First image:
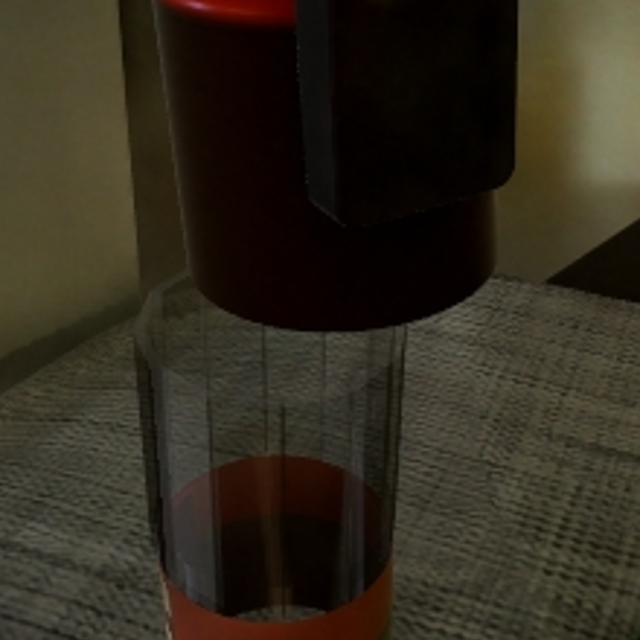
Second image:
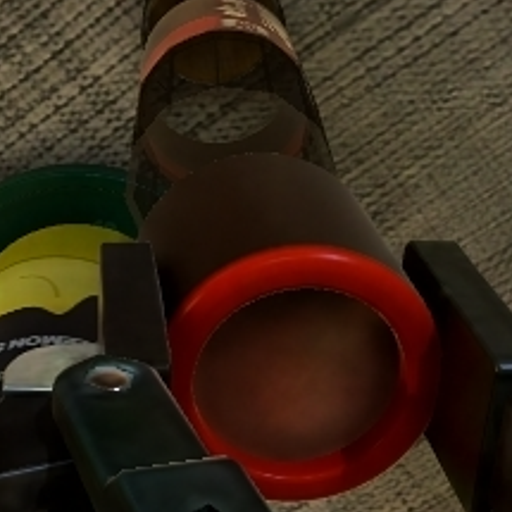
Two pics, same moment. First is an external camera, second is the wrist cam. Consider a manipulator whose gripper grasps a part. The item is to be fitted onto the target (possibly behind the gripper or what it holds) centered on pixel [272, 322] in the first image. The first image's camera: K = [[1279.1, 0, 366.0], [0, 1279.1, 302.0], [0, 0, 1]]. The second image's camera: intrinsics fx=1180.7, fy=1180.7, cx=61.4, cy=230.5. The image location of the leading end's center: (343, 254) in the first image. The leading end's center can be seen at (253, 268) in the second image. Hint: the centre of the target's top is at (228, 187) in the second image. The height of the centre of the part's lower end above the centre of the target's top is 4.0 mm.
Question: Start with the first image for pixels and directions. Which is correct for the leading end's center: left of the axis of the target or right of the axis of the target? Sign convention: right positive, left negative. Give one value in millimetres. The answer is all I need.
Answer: 9
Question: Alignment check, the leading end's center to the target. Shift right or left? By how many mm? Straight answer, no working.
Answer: left, 9 mm
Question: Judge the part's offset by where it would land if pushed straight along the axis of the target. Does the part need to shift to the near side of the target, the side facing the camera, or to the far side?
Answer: near
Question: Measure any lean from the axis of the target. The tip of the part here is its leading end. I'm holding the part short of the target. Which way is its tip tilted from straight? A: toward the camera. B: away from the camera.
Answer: A
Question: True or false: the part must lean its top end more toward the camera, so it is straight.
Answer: True
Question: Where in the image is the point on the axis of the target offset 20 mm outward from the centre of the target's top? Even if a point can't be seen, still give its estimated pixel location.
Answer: (270, 176)
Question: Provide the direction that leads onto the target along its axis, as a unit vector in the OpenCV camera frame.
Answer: [-0.03, 0.83, 0.56]
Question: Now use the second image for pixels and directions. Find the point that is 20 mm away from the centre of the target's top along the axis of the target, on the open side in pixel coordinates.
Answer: (232, 241)
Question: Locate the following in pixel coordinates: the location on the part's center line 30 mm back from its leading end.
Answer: (283, 362)
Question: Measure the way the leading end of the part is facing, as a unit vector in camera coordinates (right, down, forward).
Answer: [0.01, -0.39, 0.92]
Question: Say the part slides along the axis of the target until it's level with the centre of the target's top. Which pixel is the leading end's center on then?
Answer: (252, 257)
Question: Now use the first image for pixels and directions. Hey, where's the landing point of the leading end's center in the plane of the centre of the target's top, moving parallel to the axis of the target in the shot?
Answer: (342, 280)
